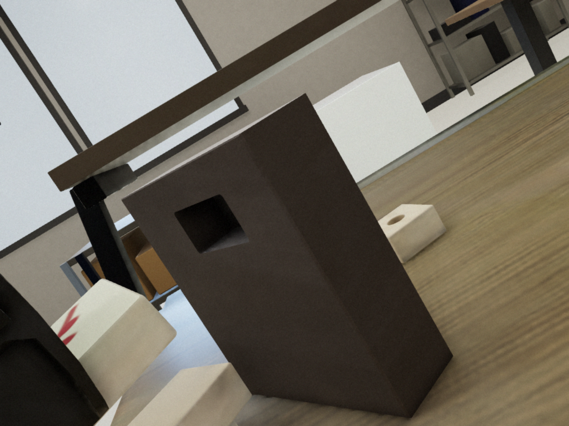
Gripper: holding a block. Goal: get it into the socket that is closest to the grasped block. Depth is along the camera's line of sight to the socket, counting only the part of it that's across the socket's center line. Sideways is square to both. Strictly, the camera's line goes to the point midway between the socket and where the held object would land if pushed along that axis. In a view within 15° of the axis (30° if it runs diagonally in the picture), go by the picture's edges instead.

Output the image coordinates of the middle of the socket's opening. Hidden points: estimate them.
[209, 226]
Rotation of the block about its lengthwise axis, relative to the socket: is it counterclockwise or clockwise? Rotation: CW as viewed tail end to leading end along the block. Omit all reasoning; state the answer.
clockwise
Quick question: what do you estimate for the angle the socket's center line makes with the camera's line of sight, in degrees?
61
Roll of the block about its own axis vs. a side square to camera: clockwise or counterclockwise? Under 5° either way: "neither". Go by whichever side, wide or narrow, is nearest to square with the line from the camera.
clockwise
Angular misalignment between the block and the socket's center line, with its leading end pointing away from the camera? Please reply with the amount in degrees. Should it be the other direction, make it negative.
-8
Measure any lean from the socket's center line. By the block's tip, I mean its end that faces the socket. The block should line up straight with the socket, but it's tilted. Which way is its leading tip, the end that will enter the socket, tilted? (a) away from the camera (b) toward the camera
b
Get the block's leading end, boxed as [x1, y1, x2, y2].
[101, 276, 182, 330]
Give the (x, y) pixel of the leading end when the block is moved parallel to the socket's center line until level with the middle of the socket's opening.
[226, 235]
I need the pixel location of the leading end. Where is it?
[139, 301]
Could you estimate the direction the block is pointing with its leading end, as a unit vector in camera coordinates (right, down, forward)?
[0.59, -0.67, 0.45]
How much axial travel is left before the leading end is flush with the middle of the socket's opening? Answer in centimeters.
3.44 cm
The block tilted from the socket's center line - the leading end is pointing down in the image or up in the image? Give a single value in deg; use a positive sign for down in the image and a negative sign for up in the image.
-9
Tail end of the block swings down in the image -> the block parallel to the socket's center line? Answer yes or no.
no
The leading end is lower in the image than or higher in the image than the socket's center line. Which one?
lower
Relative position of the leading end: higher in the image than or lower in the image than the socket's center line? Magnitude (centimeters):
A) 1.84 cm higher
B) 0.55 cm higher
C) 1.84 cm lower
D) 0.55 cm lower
D
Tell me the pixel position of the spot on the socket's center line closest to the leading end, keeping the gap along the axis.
[122, 290]
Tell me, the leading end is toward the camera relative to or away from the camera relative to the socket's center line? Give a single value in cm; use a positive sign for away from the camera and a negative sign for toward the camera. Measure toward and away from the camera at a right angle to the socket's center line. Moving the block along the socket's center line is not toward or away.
-0.55
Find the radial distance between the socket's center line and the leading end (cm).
0.78
